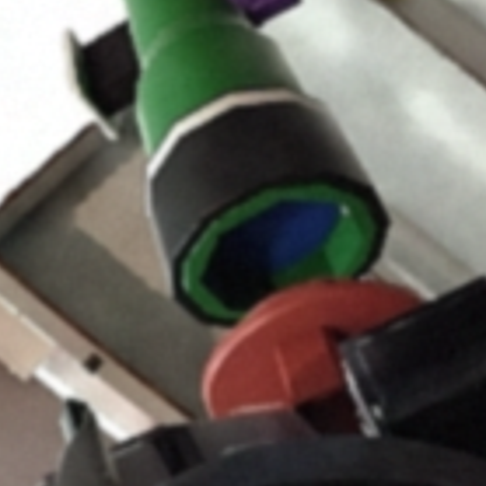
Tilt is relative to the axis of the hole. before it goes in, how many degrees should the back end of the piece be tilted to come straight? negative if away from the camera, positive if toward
-8°

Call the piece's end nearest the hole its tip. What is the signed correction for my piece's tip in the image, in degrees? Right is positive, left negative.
-3°
